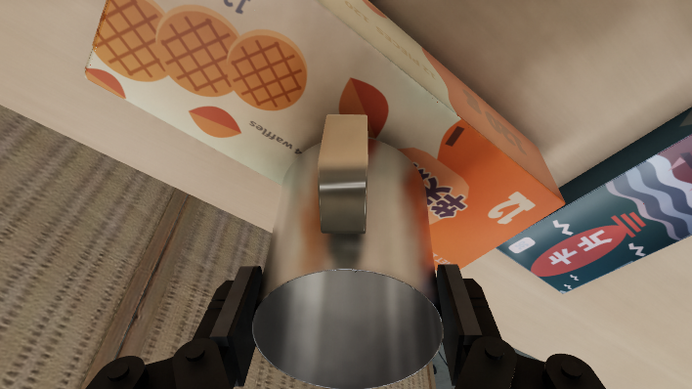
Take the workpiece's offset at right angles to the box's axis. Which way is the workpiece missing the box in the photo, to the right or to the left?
It's missing it to the left.
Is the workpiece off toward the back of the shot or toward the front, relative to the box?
Toward the back
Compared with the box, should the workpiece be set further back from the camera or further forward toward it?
Further forward
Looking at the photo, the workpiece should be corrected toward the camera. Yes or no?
Yes
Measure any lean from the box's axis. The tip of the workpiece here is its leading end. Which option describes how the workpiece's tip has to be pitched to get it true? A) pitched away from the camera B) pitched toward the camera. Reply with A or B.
B
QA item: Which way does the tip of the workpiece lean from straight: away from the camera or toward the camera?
The tip leans 9.3° away from the camera.
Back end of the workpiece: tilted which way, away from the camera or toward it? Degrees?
Toward the camera, 9.3°
